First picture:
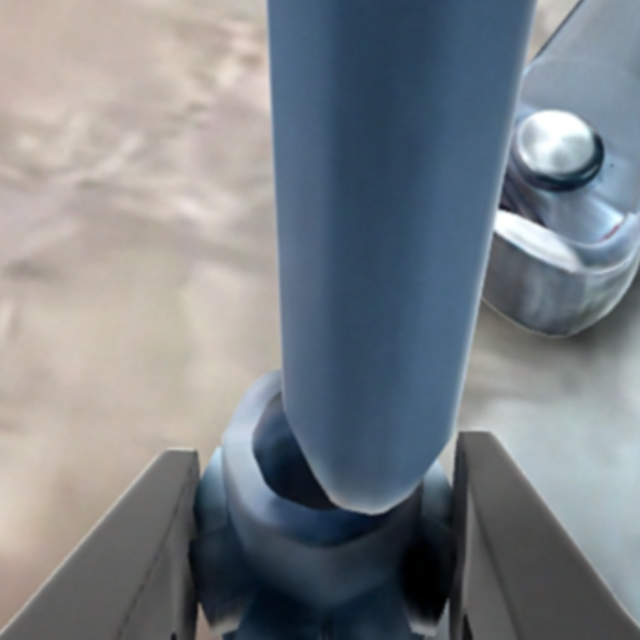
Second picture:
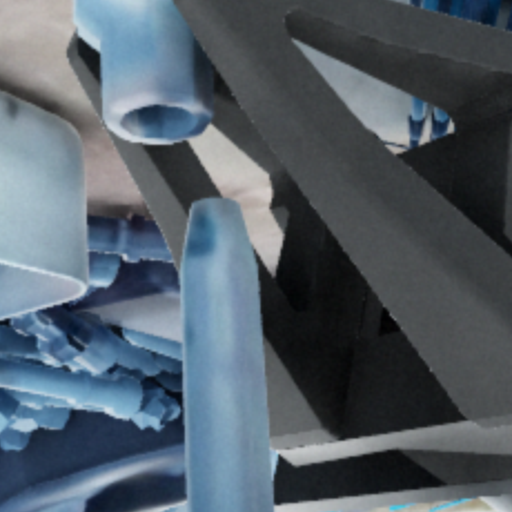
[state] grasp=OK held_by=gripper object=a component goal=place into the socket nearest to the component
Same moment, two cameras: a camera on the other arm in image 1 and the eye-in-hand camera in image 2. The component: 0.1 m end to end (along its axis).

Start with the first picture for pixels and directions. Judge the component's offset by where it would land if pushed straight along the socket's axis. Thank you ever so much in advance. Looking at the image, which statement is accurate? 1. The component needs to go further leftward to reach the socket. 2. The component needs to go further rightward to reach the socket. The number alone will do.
1
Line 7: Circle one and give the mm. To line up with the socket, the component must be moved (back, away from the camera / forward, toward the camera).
Back, away from the camera, 6.9 mm
